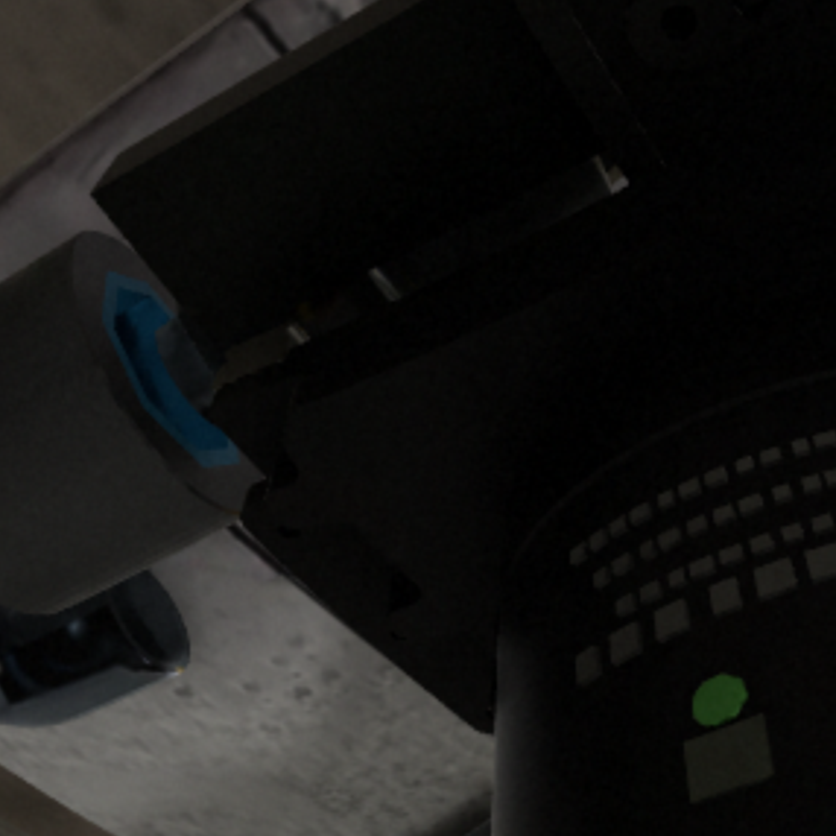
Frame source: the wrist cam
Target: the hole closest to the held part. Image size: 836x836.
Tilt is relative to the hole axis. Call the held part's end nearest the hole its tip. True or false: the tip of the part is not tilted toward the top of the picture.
True

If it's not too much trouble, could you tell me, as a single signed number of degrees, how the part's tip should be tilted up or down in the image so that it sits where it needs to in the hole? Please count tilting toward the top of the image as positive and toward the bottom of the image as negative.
+5°

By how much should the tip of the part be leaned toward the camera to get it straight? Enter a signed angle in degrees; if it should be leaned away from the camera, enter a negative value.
-2°

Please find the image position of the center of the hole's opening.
(172, 369)

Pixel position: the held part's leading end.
(194, 379)

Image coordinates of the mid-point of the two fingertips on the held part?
(501, 183)

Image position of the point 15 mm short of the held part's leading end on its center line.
(263, 330)

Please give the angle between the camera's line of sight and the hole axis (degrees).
71°

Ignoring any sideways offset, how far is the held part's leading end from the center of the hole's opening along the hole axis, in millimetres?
2.4 mm

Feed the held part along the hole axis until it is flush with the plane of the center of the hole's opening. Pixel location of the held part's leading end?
(183, 385)
